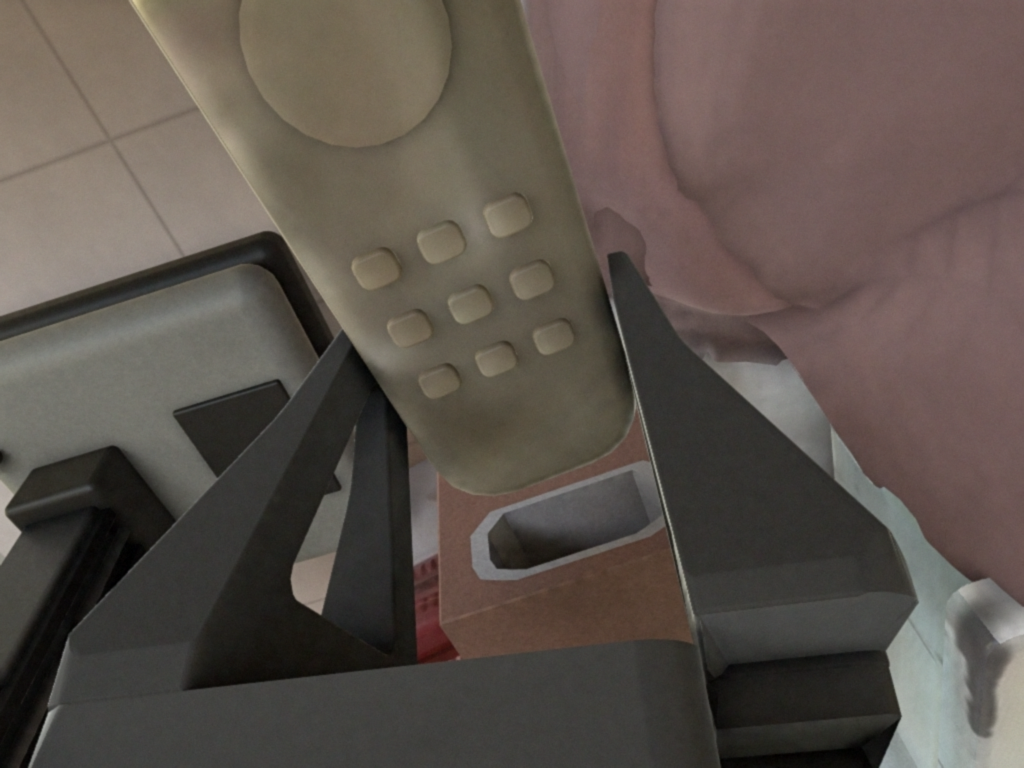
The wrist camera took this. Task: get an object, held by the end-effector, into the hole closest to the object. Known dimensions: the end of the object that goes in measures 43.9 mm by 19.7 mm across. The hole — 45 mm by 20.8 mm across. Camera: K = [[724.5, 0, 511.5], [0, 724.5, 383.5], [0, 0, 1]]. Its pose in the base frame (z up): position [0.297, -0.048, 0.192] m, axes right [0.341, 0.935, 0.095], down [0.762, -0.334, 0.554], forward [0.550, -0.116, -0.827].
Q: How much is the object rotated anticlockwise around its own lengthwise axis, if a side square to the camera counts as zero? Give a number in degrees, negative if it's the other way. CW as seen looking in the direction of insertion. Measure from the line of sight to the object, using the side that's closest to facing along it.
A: -6.1

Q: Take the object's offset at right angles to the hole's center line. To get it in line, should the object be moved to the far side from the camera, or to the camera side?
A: To the far side from the camera, 11.1 mm.

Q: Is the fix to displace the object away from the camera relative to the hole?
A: Yes

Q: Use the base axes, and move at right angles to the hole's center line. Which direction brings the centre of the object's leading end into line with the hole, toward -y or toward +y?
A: -y

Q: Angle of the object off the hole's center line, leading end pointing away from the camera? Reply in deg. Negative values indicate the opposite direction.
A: 4.7

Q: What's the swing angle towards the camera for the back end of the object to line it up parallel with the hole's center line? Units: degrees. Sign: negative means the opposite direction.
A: -4.7

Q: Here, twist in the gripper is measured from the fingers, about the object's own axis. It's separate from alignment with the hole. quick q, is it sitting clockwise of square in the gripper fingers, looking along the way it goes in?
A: no

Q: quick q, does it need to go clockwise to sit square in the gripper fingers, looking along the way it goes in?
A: yes

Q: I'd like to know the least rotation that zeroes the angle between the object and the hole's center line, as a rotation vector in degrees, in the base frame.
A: [0, -5, 0]

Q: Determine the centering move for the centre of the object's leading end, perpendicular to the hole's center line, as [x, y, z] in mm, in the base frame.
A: [0.0, -2.1, -11.0]

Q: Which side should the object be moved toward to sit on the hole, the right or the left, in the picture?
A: left

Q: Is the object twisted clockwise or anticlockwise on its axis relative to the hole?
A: anticlockwise

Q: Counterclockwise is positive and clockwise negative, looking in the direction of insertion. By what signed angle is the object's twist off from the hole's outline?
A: +2.1°
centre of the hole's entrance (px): (573,520)
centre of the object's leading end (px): (549,459)
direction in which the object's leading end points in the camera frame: [0.33, 0.71, 0.62]
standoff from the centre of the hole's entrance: 30.2 mm
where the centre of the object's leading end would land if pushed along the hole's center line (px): (589,550)
